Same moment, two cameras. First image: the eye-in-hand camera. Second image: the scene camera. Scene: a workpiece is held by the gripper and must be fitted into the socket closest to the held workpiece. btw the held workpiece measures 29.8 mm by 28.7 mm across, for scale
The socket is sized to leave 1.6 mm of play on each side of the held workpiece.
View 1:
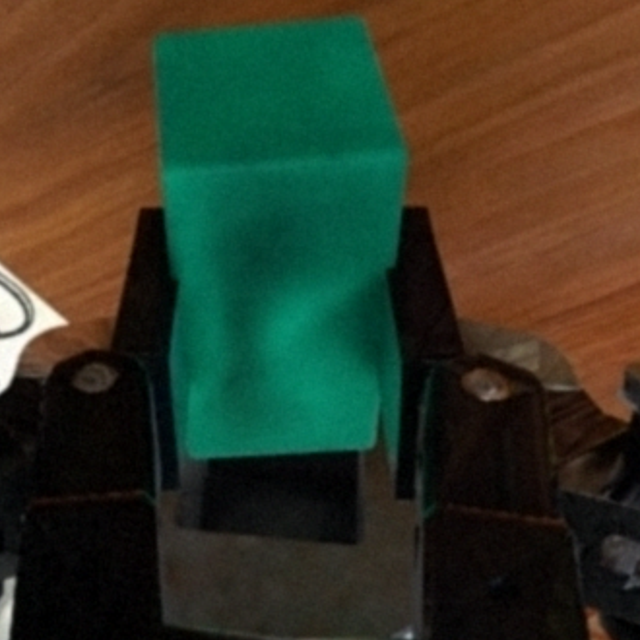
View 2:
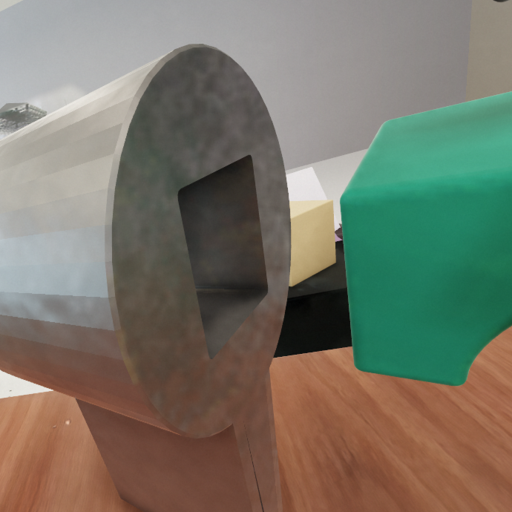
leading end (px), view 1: (270, 379)
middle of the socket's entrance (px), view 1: (272, 452)
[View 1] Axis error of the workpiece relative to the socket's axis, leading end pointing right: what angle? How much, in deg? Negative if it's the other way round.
-1
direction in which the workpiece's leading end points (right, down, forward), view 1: [0.11, 0.73, 0.67]
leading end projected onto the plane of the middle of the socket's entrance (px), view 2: (231, 251)
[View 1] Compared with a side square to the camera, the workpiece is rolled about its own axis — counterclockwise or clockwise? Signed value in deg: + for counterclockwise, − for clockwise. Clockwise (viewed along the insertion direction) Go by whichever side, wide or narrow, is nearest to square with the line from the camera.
6
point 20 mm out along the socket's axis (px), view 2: (352, 246)
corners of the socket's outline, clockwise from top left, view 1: (193, 373), (363, 383), (365, 546), (173, 528)
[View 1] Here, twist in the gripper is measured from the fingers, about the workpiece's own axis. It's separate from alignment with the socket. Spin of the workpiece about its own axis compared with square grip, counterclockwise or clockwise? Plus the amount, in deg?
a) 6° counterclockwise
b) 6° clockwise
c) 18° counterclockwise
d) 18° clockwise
a
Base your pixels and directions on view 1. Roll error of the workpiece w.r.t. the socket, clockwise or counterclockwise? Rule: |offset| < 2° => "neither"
counterclockwise
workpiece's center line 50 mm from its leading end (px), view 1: (269, 147)
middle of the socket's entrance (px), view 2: (231, 252)
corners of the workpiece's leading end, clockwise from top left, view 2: (380, 119), (385, 274), (352, 373), (336, 195)
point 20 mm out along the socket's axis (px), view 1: (270, 385)
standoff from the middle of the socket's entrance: 22 mm
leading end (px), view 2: (366, 244)
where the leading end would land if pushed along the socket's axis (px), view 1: (272, 453)
